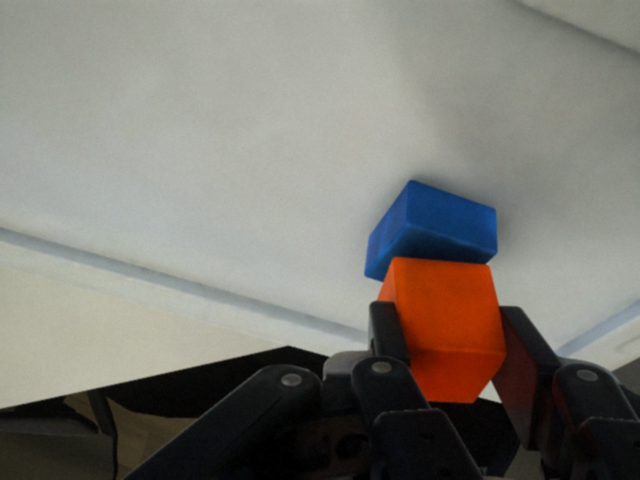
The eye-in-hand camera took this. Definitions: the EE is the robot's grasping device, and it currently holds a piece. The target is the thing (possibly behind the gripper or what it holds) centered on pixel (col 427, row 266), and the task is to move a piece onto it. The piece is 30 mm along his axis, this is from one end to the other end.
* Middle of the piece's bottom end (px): (427, 289)
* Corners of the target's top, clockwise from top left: (406, 223), (500, 254), (445, 303), (362, 278)
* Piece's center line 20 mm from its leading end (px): (436, 346)
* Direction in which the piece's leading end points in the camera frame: [-0.01, -0.76, 0.65]
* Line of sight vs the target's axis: 56.3 degrees
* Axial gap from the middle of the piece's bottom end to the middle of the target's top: 6.0 mm
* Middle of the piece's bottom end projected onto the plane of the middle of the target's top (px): (428, 272)
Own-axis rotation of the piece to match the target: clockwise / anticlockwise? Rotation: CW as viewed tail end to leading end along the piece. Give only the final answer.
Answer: Clockwise
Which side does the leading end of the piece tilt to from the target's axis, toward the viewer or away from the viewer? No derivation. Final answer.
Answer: Away
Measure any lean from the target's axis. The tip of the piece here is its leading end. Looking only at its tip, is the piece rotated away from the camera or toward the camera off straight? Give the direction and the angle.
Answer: Away from the camera, 3.9°
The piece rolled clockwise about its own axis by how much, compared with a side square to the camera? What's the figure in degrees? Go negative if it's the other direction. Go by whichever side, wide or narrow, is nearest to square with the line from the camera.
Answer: 21.0
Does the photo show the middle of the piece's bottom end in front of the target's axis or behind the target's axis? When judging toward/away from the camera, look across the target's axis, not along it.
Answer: Behind
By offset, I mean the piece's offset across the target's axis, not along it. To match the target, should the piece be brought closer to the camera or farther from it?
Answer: Closer
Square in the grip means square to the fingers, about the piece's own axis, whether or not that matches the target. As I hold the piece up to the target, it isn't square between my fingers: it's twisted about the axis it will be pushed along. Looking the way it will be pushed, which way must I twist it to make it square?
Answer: Counterclockwise
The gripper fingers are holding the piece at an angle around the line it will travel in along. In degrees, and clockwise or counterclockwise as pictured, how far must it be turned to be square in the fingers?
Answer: 7.5 degrees, counterclockwise
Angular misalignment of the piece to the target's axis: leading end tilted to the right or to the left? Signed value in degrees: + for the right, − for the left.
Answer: -8.9
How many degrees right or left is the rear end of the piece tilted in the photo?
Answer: 8.9° right.
